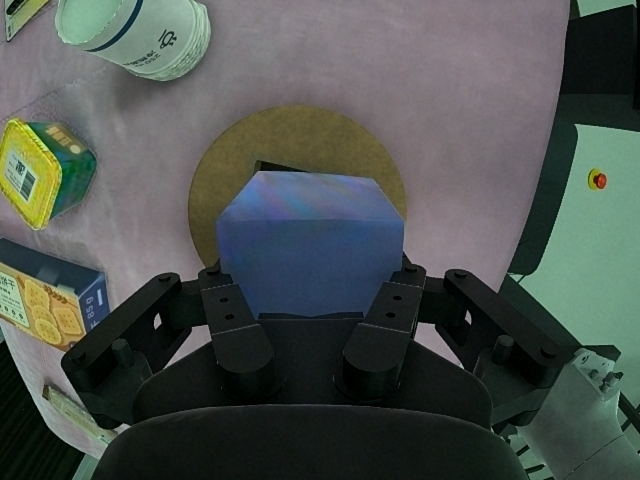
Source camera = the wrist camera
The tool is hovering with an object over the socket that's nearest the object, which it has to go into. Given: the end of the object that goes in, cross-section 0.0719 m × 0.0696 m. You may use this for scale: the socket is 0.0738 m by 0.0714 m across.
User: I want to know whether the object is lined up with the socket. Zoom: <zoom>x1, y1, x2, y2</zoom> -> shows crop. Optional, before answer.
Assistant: <zoom>220, 120, 460, 360</zoom>
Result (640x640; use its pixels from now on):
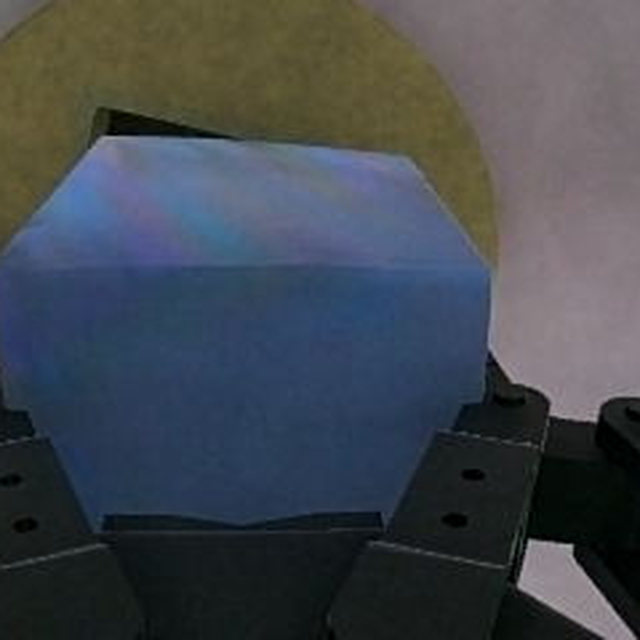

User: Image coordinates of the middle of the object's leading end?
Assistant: (252, 297)

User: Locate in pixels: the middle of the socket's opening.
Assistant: (200, 271)

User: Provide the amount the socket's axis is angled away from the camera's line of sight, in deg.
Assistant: 17.6

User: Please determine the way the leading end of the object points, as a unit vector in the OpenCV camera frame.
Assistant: [-0.01, -0.37, 0.93]

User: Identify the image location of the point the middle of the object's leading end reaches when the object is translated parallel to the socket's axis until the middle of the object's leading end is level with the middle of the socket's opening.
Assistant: (253, 257)

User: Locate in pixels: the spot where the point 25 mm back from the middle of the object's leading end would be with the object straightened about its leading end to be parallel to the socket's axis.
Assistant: (252, 338)

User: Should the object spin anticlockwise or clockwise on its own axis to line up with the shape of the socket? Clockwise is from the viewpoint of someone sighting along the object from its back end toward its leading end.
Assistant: clockwise

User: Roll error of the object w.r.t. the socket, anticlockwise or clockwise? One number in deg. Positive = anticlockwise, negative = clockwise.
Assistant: 11.3

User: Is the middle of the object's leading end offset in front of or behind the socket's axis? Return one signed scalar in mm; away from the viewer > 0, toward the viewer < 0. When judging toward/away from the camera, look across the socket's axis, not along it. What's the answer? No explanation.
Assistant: -5

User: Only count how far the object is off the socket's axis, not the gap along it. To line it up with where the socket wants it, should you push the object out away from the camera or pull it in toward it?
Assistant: Push out

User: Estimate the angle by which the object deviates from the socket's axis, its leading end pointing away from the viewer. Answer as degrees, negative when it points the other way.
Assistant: -0.9

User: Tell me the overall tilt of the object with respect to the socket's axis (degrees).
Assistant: 1.0
